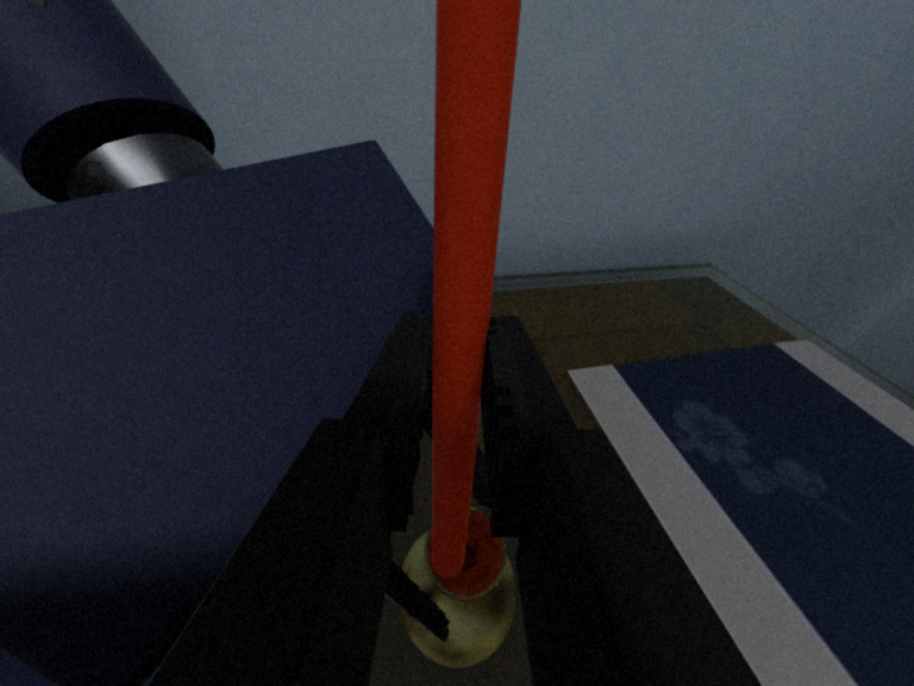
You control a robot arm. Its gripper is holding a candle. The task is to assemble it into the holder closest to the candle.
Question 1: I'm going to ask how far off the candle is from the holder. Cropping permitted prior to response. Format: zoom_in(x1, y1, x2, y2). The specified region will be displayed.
zoom_in(320, 396, 610, 686)
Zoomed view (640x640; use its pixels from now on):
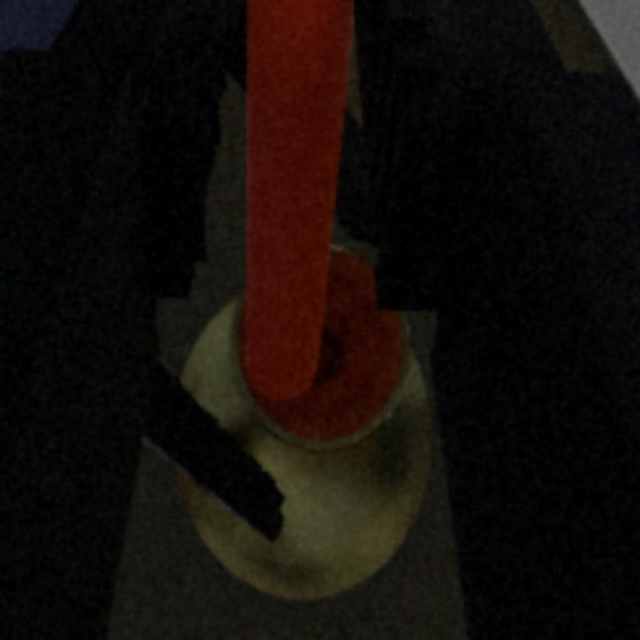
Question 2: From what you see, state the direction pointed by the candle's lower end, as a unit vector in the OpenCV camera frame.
[-0.04, 0.85, 0.52]
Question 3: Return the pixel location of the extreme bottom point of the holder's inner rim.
(321, 436)
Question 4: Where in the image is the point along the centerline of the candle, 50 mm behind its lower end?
(293, 156)
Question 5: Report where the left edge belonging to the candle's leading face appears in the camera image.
(245, 360)
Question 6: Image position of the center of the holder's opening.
(319, 336)
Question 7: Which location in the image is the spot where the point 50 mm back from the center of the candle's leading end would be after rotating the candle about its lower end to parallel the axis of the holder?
(294, 237)
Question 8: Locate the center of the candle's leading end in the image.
(281, 361)
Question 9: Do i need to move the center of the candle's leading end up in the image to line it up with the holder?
yes
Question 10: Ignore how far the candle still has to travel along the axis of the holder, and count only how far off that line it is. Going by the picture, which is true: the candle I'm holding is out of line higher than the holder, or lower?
lower
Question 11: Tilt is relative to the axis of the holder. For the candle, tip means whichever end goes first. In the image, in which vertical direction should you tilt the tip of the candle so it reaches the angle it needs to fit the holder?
Up
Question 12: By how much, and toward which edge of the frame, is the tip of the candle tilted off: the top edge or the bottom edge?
11° toward the bottom edge
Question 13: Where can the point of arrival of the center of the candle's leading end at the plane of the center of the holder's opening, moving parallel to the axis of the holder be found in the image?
(278, 398)
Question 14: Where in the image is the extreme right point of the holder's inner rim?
(399, 337)
